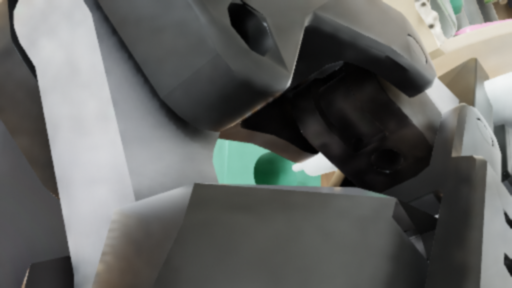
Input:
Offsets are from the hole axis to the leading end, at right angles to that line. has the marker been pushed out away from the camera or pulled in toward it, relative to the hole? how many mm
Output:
pushed out away from the camera, 3.9 mm

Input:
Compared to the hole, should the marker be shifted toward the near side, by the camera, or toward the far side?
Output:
Toward the near side, 3.9 mm.

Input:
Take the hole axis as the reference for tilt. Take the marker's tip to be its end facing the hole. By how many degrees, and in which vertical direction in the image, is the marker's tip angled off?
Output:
4° up

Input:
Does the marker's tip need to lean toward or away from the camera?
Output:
It needs to lean toward the camera.

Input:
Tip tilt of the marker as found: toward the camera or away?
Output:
As found, the tip is tilted 3° away from the camera.

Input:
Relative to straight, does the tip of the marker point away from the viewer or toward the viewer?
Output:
away
